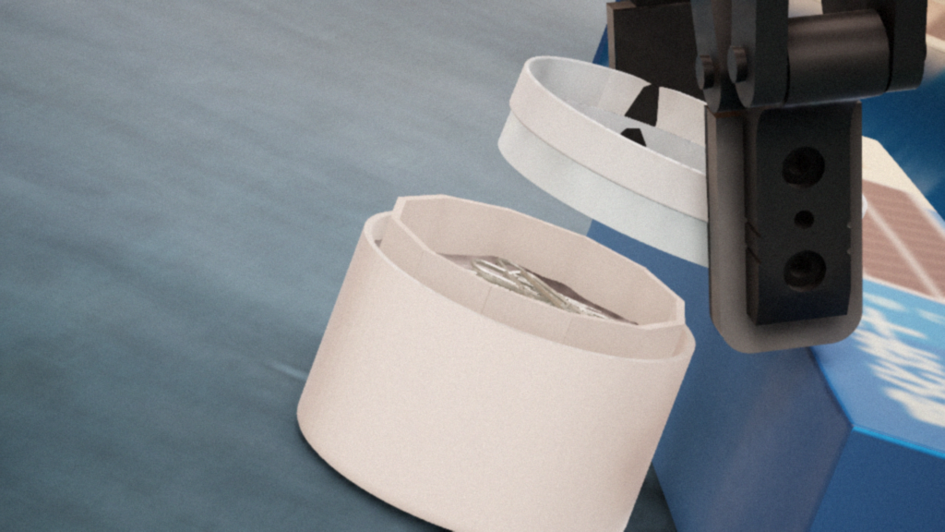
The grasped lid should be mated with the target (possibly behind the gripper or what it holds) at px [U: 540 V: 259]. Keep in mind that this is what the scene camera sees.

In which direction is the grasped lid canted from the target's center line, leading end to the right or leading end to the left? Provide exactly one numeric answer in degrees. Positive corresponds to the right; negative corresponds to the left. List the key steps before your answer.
Leading end at (664, 208)
10 mm back along its center line: (688, 151)
If it were straight, that would be at (686, 151)
The difference has a component of 2.2 px to the right
At about 6.33 px/mm, that's 2.2 / 6.33 = 0.3 mm
Its upper end leans asin(0.3 / 10) = 2° that way, so its leading end points to the left
Final answer: -2

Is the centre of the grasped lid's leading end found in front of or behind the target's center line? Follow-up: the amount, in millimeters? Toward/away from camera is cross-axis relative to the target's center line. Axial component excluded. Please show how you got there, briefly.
Leading end at (664, 208), target at (540, 259)
Gap along the axis ≈ 13.8 mm
Pushed straight on, it lands at (633, 287)
Its miss has a component of 7.4 px away from the viewer
Scale that way ≈ 1.59 px/mm
Offset = 7.4 / 1.59 = 4.7 mm
Final answer: Behind, 4.7 mm

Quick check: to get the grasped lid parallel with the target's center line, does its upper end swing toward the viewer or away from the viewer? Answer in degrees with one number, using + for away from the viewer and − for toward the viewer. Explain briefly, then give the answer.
Leading end at (664, 208)
10 mm back along its center line: (688, 151)
If it were straight, that would be at (686, 151)
The difference has a component of 0.2 px away from the viewer
At about 1.3 px/mm, that's 0.2 / 1.3 = 0.2 mm
Its upper end leans asin(0.2 / 10) = 1° that way, so its leading end points toward the viewer
Final answer: -1
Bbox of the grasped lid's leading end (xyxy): [498, 132, 828, 289]
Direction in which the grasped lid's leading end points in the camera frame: [-0.37, 0.89, 0.25]
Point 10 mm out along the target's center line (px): (561, 202)
